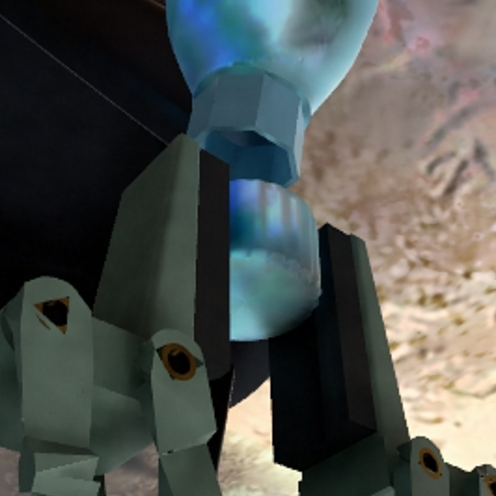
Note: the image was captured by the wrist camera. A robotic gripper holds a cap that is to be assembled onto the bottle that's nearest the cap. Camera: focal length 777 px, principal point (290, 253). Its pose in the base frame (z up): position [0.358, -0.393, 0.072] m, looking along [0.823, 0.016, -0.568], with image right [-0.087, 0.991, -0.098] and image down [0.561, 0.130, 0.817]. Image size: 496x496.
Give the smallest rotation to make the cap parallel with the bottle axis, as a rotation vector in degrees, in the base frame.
[7, 6, 0]
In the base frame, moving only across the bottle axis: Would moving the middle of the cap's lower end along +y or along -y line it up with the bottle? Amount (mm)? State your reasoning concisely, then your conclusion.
Move right ≈ -3.2 mm, along [0.07, 1.00, 0.00]
Move to the far side ≈ -5.9 mm, along [1.00, -0.07, 0.00]
y: -3.2 × 1.0 + -5.9 × -0.07 = -2.8 mm
=> -y, 2.8 mm
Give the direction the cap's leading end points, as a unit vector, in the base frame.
[0.10, -0.13, -0.99]
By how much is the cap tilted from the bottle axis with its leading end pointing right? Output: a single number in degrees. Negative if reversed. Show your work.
Leading end at (244, 229)
10 mm back along its center line: (245, 264)
If it were straight, that would be at (238, 266)
The difference has a component of 5.7 px right
At about 4.7 px/mm, that's 5.7 / 4.7 = 1.2 mm
Its rear end leans asin(1.2 / 10) = 7° that way, so its leading end points left
=> -7
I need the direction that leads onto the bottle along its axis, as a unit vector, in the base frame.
[0.00, 0.00, -1.00]
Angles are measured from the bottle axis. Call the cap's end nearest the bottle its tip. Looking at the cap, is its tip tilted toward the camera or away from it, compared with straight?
away
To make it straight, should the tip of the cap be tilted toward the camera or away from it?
The tip should be tilted 7° toward the camera.
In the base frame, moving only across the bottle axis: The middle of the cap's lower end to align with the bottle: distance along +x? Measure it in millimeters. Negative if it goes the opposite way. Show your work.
Move right ≈ -3.2 mm, along [0.07, 1.00, 0.00]
Move to the far side ≈ -5.9 mm, along [1.00, -0.07, 0.00]
x: -3.2 × 0.07 + -5.9 × 1.0 = -6.1 mm
=> -6.1
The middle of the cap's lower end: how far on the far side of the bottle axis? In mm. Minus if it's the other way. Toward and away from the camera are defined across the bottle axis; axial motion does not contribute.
5.9
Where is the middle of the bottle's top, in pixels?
(241, 165)
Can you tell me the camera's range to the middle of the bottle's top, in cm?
17.5 cm
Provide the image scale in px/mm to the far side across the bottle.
2.9
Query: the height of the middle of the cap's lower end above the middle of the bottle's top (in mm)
13.0 mm
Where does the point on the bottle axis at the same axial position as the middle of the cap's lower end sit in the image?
(233, 210)
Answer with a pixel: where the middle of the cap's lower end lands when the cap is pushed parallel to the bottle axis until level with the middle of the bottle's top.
(252, 184)
